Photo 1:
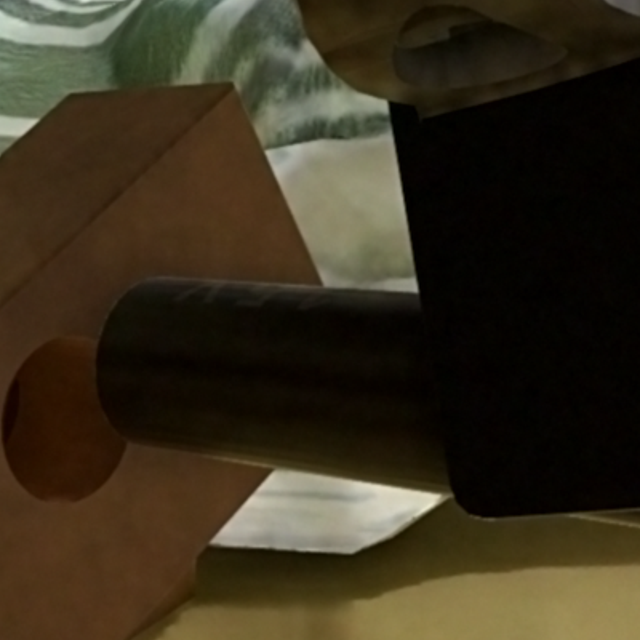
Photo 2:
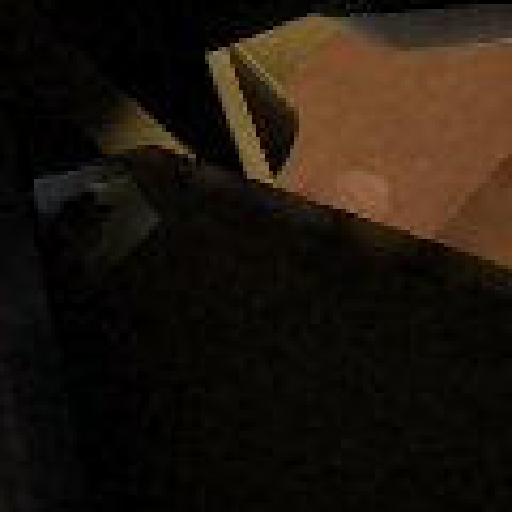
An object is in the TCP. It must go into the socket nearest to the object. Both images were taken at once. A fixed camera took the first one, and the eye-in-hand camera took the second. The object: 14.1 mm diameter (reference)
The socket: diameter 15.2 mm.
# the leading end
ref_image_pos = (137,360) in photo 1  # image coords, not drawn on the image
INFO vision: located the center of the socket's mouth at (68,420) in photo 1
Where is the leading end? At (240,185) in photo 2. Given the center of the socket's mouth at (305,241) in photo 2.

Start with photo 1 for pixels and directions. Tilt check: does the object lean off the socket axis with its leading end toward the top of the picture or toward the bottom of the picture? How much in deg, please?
down, 1°
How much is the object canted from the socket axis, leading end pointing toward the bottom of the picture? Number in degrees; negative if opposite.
1
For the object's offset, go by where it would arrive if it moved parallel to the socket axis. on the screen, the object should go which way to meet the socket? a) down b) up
a
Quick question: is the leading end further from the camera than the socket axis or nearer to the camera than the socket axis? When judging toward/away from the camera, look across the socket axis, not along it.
nearer
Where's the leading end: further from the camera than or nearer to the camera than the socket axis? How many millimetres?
nearer, 2 mm
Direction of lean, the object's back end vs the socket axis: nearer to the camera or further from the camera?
further
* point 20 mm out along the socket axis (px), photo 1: (226,448)
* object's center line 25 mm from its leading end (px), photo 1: (390,388)
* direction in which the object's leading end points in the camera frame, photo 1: [-0.69, -0.15, 0.70]
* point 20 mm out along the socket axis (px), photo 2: (154,49)
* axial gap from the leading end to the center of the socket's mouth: 10 mm
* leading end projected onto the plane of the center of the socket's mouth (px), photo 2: (317,282)
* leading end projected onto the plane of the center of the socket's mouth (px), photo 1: (62,351)
